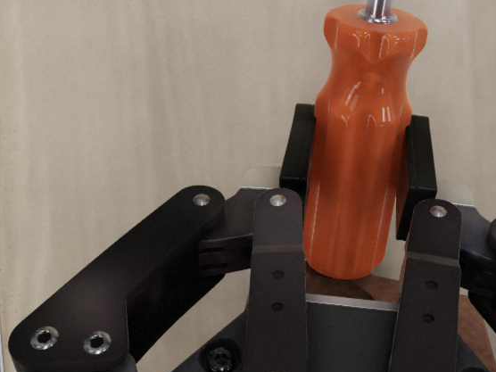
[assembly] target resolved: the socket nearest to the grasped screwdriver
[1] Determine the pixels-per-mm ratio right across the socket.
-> 3.2
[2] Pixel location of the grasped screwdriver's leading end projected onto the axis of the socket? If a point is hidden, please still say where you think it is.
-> [337, 301]
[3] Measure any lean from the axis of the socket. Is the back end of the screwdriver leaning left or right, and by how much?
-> Left, 6°
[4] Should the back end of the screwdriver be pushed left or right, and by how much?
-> Right, 6°
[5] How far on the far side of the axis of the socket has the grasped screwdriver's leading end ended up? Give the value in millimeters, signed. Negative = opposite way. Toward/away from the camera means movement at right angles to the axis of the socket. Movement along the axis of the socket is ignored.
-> 23
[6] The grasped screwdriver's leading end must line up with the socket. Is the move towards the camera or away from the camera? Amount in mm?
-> 23 mm towards
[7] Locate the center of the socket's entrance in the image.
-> [334, 311]
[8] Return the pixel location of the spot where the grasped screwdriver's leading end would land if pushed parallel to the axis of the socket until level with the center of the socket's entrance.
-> [337, 268]
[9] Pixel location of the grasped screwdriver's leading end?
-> [340, 258]
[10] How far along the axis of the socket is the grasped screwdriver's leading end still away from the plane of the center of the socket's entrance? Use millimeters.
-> 4 mm
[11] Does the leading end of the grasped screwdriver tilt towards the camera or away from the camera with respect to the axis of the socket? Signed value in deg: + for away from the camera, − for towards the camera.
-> 5
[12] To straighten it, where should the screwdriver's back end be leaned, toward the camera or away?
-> It should be leaned away from the camera.
